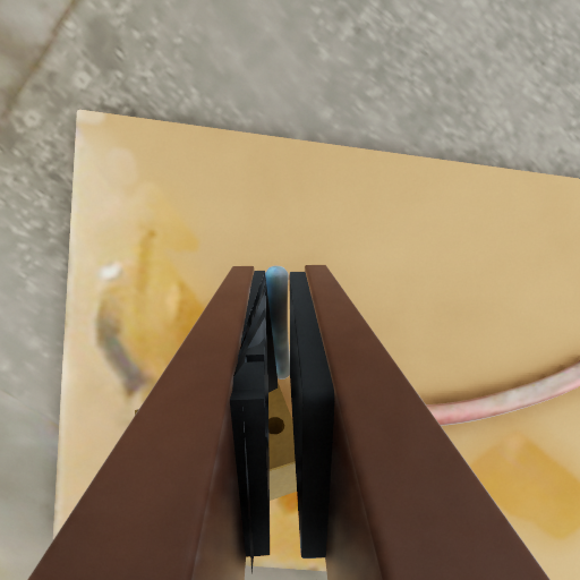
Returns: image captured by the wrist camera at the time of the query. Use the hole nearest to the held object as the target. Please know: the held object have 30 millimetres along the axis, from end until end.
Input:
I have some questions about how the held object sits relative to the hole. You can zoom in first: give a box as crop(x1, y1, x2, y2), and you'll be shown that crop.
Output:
crop(130, 270, 400, 540)
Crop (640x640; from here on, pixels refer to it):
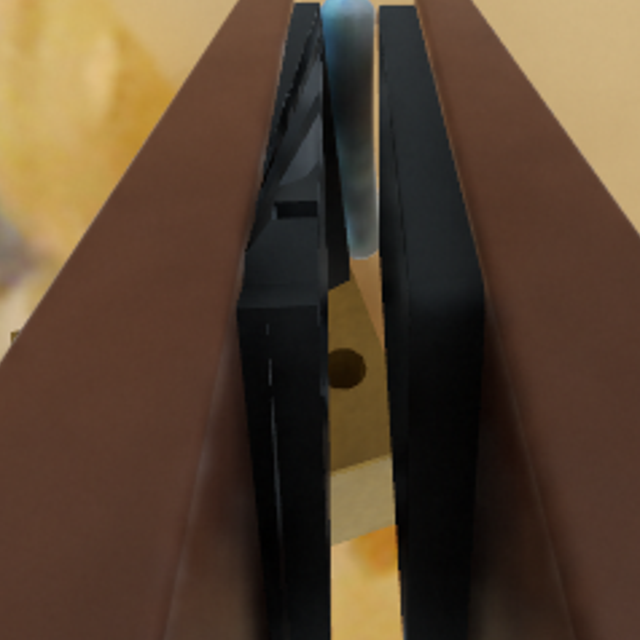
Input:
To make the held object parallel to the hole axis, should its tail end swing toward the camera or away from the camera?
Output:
Toward
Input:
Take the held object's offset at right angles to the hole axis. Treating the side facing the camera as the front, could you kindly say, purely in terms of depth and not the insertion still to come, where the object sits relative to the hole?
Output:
In front of it
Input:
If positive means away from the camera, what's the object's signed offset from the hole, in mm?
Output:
-1.8 mm
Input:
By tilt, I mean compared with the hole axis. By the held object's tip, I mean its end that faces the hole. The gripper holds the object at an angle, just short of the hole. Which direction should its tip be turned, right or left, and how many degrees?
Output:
Left, 8 degrees
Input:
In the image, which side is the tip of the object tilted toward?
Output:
Right
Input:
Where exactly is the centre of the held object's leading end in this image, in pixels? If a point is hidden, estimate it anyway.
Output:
(360, 249)
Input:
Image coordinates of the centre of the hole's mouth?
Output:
(343, 368)
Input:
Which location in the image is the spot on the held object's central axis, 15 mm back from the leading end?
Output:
(354, 137)
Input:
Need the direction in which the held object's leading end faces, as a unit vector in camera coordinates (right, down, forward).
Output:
[0.02, 0.85, 0.53]
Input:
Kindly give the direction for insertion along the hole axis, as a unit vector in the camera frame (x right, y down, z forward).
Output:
[-0.10, 0.80, 0.59]
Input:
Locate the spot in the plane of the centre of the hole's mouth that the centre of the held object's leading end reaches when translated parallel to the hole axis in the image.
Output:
(341, 381)
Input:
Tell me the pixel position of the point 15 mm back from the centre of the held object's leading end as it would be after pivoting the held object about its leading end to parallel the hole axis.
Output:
(374, 145)
